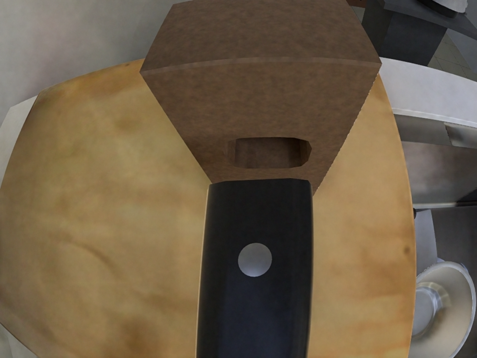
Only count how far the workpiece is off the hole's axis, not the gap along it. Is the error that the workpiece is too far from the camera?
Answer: No

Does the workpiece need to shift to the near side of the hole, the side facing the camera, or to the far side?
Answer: far

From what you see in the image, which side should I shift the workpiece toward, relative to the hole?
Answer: The right

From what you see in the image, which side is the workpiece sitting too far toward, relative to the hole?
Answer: The left
